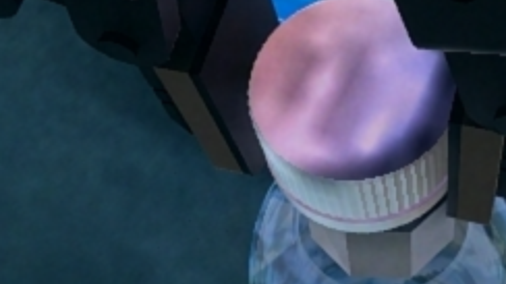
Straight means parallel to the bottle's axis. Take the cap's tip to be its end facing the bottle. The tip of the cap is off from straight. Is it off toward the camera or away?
away
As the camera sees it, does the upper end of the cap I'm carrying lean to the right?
No
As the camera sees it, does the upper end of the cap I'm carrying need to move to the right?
Yes
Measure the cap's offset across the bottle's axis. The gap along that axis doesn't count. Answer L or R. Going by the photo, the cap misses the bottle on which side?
L
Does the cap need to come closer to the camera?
Yes.
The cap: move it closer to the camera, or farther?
Closer
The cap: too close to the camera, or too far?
Too far
